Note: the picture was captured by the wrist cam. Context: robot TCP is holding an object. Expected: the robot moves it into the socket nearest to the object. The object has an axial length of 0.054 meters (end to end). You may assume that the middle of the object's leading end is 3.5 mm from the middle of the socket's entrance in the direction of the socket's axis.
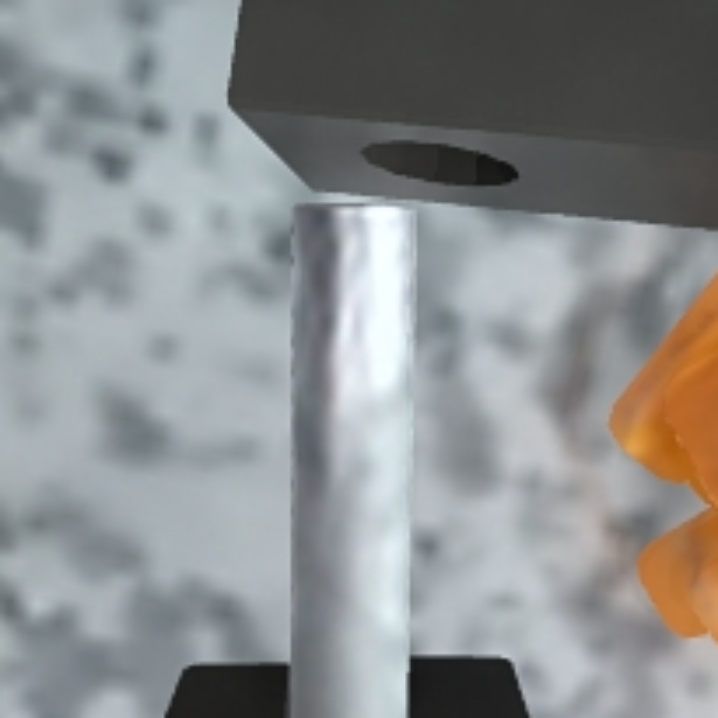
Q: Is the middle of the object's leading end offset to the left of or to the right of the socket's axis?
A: Left
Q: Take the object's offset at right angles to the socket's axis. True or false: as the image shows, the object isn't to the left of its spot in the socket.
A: False
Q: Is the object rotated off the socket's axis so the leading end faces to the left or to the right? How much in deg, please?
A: 7° left
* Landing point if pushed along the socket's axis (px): (362, 154)
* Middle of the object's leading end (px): (354, 207)
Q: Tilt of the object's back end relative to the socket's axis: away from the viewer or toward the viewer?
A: Away
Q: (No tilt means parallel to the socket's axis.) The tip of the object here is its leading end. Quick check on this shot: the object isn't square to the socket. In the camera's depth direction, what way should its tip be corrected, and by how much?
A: Away from the camera, 15°
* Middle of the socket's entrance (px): (439, 164)
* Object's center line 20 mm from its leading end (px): (351, 512)
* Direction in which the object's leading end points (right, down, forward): [0.03, -0.97, -0.24]
